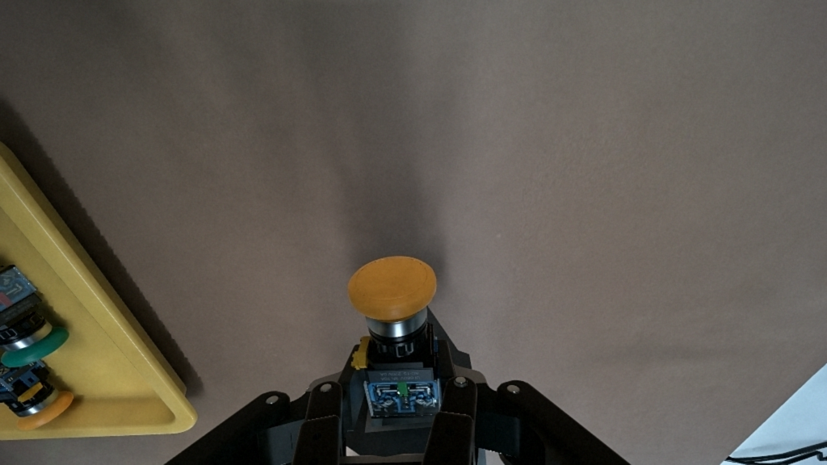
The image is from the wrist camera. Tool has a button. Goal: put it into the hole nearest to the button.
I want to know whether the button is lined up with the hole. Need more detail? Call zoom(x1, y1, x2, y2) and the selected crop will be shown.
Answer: zoom(230, 155, 540, 465)
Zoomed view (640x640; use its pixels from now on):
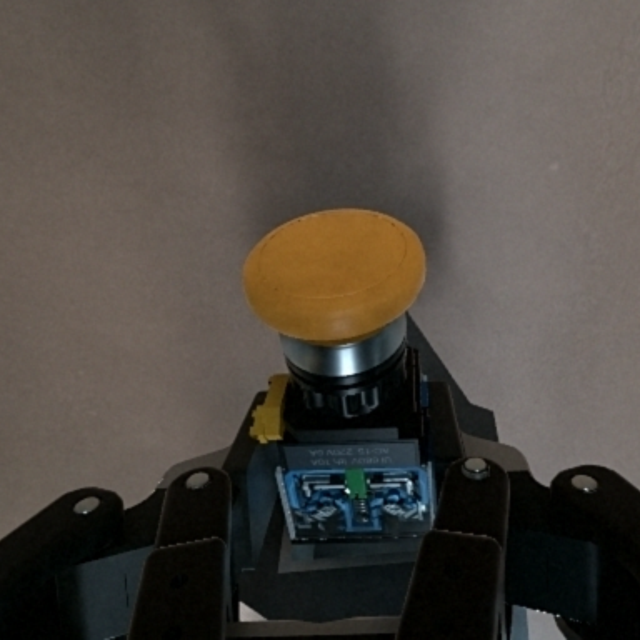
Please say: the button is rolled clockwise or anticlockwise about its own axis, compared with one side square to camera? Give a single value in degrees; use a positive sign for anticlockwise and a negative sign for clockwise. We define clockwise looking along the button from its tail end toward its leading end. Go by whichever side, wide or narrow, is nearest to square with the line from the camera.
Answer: -10
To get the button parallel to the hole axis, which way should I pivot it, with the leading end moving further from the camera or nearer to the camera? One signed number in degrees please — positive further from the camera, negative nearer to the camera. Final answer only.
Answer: 3
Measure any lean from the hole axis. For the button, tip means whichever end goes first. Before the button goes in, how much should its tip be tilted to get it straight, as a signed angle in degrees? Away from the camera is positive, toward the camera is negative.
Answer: +3°
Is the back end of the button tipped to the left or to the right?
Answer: right
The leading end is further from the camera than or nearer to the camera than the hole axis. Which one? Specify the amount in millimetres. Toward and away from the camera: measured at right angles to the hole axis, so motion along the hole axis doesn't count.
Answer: Nearer, 3.0 mm
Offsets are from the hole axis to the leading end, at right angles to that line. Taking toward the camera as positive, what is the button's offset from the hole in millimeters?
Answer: 3.0 mm
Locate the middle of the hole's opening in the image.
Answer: (370, 491)
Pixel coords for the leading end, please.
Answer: (366, 490)
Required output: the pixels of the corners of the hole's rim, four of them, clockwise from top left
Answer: (305, 444), (439, 430), (450, 547), (290, 561)
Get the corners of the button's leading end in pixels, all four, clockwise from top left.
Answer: (307, 447), (431, 443), (437, 541), (291, 545)
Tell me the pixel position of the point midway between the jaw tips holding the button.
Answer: (354, 419)
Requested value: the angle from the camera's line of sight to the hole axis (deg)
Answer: 33°
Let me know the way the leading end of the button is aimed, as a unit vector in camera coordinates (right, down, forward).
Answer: [0.09, 0.90, 0.43]
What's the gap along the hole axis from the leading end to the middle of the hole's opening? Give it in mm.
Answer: 5.5 mm
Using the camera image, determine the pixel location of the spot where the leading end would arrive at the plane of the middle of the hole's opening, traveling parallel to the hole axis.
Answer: (370, 502)
